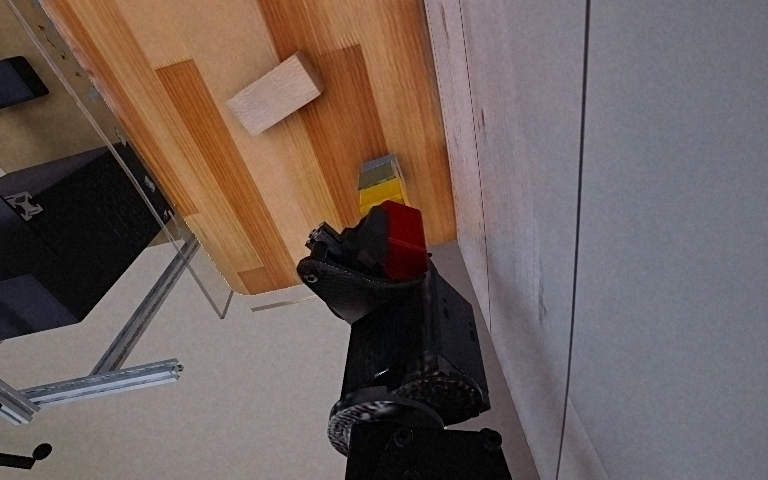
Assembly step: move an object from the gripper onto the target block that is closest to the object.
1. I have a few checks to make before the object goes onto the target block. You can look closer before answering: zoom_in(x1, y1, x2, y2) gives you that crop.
zoom_in(330, 140, 460, 270)
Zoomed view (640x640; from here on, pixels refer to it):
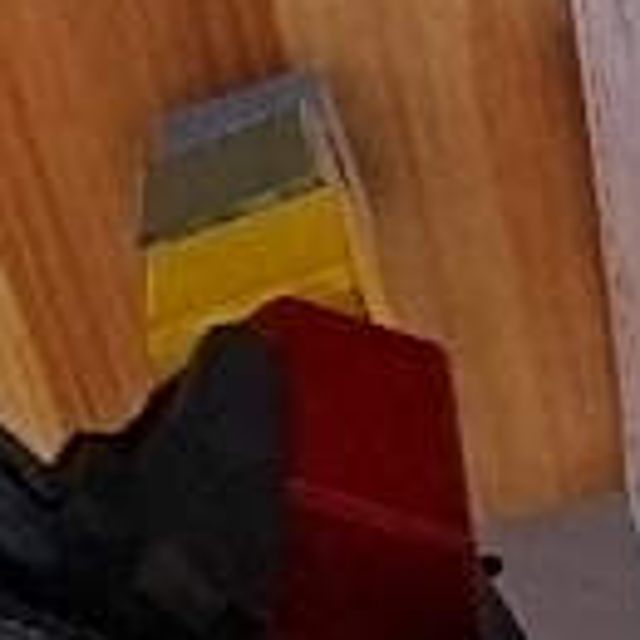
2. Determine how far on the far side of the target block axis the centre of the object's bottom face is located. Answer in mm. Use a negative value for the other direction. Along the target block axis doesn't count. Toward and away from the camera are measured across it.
-3.9
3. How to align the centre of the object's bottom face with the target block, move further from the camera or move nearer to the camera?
Further
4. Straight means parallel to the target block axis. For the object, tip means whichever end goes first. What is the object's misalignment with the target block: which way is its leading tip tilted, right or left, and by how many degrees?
Right, 3 degrees
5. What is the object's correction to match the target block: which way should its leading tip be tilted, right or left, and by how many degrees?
Left, 3 degrees
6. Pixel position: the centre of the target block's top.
(285, 394)
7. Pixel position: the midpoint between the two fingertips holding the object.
(311, 512)
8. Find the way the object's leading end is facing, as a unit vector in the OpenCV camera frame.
[0.01, -0.57, 0.82]
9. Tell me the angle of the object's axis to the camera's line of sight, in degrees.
33°
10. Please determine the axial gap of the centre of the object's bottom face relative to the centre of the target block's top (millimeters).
17.5 mm
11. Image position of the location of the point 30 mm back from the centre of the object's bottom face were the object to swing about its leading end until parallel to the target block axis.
(324, 580)
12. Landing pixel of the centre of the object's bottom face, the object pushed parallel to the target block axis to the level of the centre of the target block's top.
(303, 368)
